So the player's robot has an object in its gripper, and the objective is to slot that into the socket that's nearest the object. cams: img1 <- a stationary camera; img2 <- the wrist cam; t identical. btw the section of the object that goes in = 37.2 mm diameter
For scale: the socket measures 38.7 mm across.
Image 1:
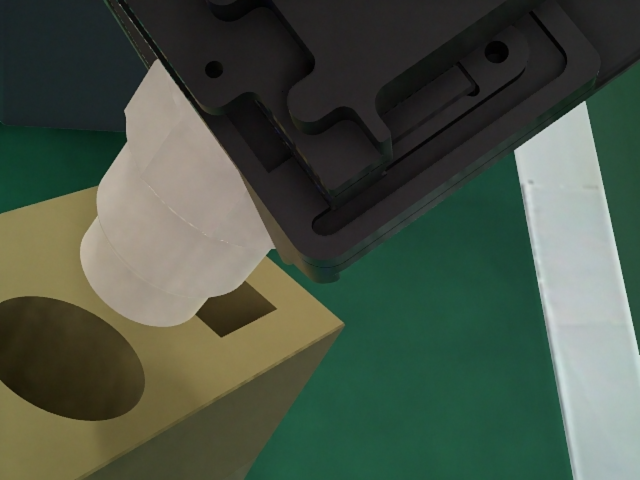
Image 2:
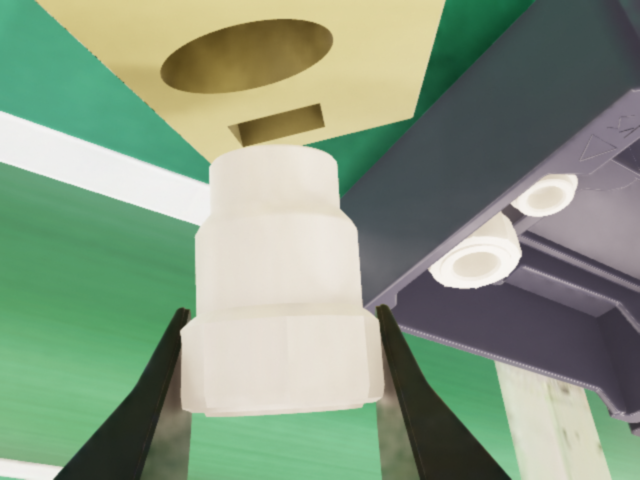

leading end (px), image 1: (141, 272)
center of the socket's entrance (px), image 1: (64, 356)
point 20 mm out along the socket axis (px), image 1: (99, 289)
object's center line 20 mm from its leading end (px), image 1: (183, 217)
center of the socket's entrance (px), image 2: (248, 60)
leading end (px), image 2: (273, 165)
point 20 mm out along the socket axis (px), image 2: (268, 146)
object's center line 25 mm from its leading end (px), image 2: (278, 269)
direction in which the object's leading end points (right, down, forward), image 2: [-0.06, -0.98, 0.21]
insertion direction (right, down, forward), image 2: [-0.23, -0.97, 0.10]
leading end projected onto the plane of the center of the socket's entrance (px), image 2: (253, 79)
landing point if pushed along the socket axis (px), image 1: (103, 342)
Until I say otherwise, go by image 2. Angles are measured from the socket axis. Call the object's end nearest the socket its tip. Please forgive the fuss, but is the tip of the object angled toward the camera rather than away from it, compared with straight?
No
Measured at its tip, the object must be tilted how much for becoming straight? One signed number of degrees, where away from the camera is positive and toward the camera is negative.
-6.1°
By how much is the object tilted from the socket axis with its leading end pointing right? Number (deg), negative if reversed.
10.1
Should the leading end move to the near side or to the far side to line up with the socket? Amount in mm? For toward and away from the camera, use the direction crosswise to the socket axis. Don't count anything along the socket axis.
12.8 mm to the near side
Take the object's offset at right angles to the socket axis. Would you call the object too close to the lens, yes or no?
No
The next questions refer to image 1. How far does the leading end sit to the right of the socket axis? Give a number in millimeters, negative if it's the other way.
6.2
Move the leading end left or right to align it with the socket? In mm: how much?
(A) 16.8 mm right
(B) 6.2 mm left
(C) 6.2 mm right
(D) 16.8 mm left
B
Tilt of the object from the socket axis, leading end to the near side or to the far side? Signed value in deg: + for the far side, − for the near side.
10.3
